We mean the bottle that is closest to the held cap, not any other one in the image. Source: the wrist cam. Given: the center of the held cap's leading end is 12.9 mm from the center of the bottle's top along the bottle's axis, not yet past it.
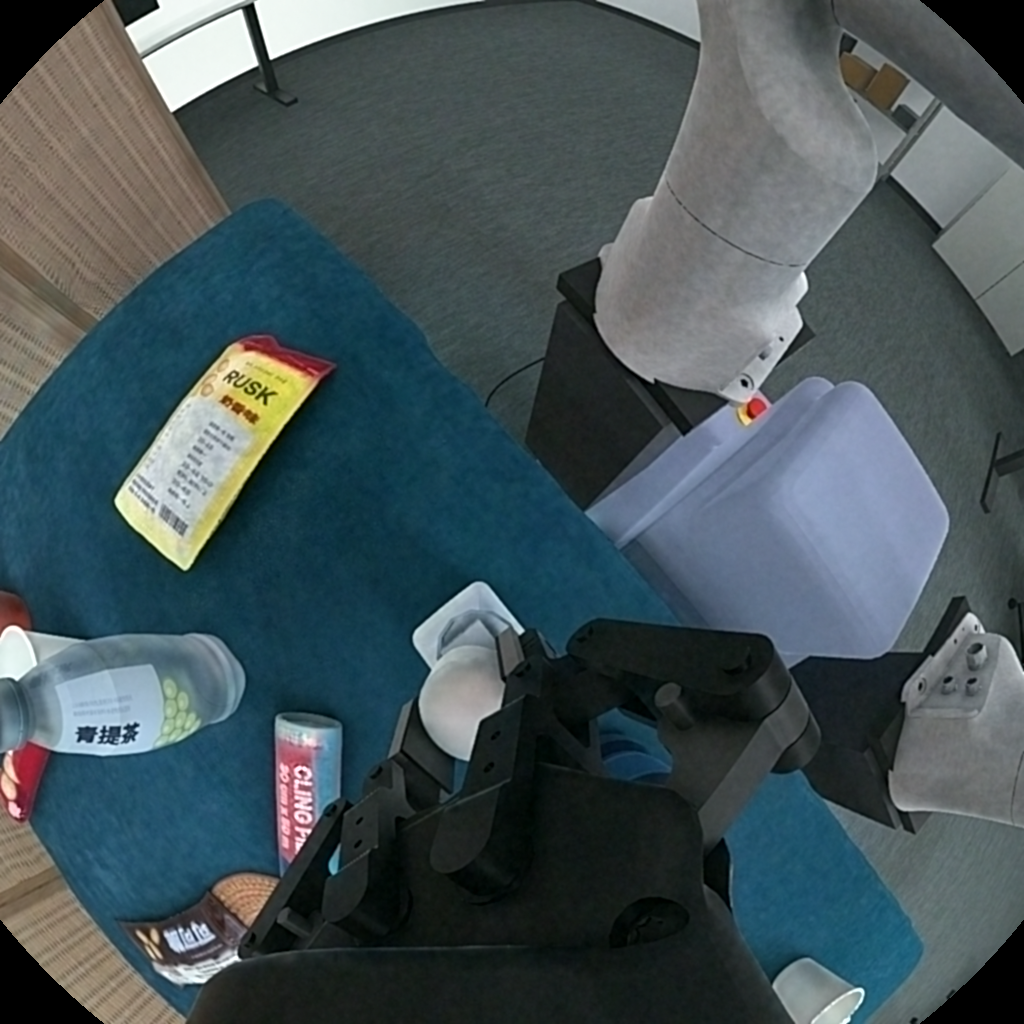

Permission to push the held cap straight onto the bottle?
Not yet. Tilt the held cap's tail end 5 deg right and 11 deg toward the top of the picture, pivoting on its leading end. Move the held cap 1 mm right and 14 mm toward the top of the picture. Then push it straight on.
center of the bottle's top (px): (478, 652)
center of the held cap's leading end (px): (476, 695)
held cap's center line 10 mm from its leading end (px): (473, 706)
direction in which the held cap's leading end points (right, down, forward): [0.03, 0.03, 1.00]
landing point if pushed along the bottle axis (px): (477, 689)
